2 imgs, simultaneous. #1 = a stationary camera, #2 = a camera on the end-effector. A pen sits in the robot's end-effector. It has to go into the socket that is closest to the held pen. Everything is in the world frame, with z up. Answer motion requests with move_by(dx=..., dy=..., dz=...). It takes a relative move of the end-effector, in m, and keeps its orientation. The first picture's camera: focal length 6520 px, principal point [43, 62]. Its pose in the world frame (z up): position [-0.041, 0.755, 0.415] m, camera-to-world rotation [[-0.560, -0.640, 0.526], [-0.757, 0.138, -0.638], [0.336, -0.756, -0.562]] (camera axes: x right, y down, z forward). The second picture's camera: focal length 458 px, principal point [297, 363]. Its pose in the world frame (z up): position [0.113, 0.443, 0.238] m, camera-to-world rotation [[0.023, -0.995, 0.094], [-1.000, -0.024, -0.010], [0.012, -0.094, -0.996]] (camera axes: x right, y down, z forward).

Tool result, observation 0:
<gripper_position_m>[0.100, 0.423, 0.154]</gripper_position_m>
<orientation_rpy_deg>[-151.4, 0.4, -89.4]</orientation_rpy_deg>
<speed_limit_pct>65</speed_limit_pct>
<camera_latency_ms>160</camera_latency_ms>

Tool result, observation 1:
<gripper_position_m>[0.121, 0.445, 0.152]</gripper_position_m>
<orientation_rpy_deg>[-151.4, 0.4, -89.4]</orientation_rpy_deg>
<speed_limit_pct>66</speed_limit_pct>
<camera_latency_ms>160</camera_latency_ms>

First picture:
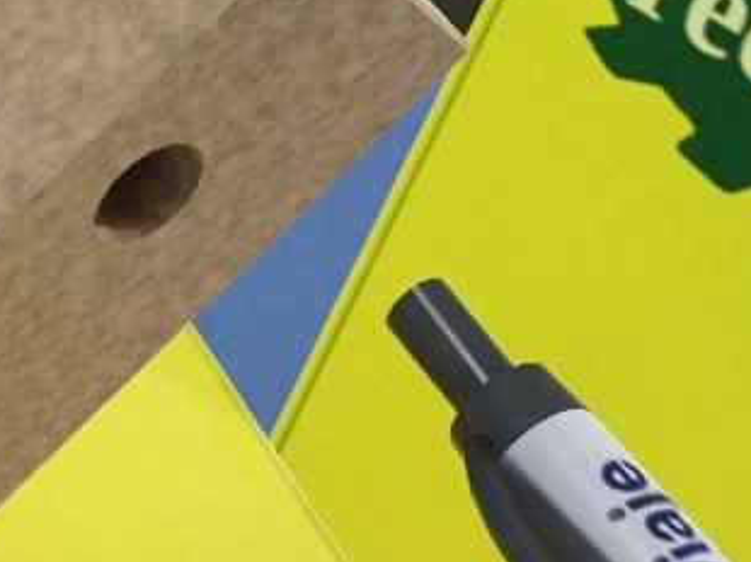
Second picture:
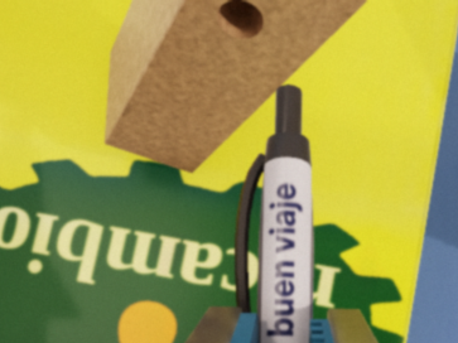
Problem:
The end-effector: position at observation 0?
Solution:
[0.100, 0.423, 0.154]

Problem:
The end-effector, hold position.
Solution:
move_by(dx=0.000, dy=0.000, dz=0.000)

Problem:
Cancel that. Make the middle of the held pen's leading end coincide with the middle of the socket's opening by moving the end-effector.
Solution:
move_by(dx=0.018, dy=0.010, dz=-0.003)
